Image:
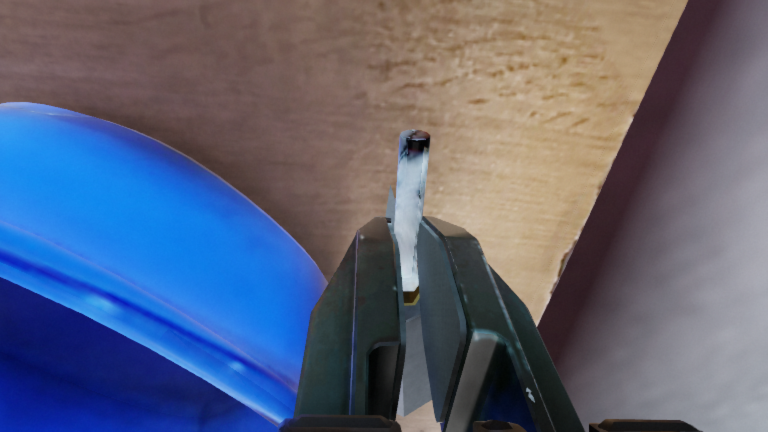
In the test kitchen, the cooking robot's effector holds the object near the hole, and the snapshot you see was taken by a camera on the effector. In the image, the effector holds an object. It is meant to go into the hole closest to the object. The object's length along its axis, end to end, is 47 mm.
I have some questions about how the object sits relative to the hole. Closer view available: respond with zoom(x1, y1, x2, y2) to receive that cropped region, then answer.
zoom(300, 140, 490, 330)
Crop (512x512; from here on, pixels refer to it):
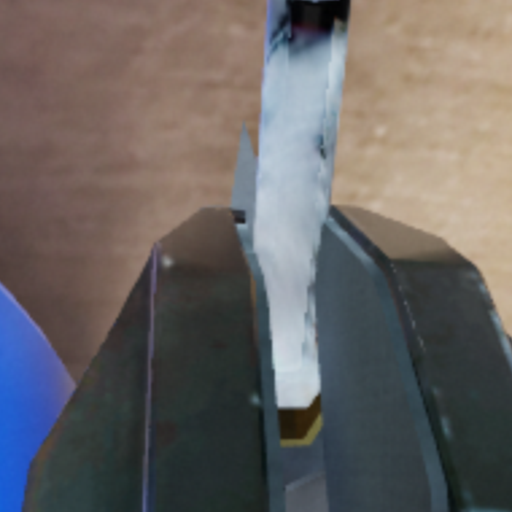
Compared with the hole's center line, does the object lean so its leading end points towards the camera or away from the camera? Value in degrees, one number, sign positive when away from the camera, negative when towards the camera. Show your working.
If it were straight, the object would be seen about 50° from end-on
It's seen about 49° from end-on
Its tail end leans 50 - 49 = 1° towards the camera, so its leading end points away from the camera
=> 1
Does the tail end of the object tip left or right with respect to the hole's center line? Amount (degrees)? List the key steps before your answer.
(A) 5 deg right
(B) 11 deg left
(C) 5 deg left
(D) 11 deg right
Leading end at (278, 378)
30 mm back along its center line: (297, 146)
If it were straight, that would be at (273, 142)
The difference has a component of 24.4 px right
At about 10.19 px/mm, that's 24.4 / 10.19 = 2.4 mm
Its tail end leans asin(2.4 / 30) = 5° that way, so its leading end points left
=> A
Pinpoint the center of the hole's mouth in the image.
(264, 397)
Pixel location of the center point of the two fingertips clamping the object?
(287, 225)
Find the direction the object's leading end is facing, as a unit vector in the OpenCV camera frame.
[-0.04, 0.85, 0.53]
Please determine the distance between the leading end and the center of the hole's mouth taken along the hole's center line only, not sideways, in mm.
2.4
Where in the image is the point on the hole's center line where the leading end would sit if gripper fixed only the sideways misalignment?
(264, 381)
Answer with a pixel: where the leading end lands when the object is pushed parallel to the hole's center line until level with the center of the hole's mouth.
(279, 394)
